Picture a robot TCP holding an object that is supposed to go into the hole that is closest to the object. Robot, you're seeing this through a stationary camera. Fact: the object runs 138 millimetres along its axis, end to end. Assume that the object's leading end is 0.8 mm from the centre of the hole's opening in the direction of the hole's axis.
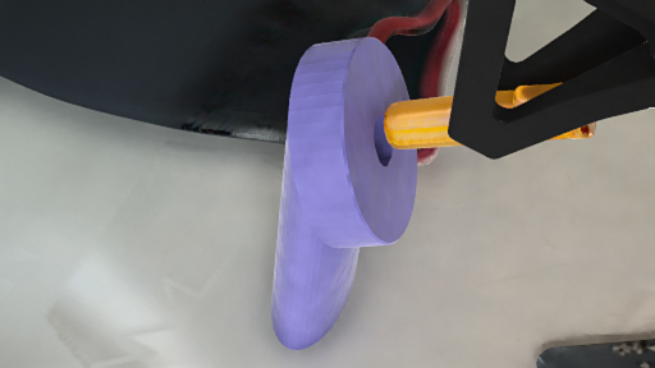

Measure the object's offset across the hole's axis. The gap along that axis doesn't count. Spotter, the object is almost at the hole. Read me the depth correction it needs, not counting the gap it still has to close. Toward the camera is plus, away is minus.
+3.0 mm

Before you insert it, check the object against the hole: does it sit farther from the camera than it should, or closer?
Farther

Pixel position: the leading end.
x=388, y=126

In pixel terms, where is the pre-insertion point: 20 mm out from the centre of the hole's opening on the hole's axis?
x=456, y=133

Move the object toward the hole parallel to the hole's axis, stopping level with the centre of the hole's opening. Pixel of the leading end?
x=385, y=126

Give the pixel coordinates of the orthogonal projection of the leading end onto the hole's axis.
x=386, y=140

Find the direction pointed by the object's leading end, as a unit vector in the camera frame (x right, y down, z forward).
[-0.92, 0.07, 0.38]

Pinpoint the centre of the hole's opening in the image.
x=383, y=140

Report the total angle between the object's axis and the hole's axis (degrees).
0.8 degrees
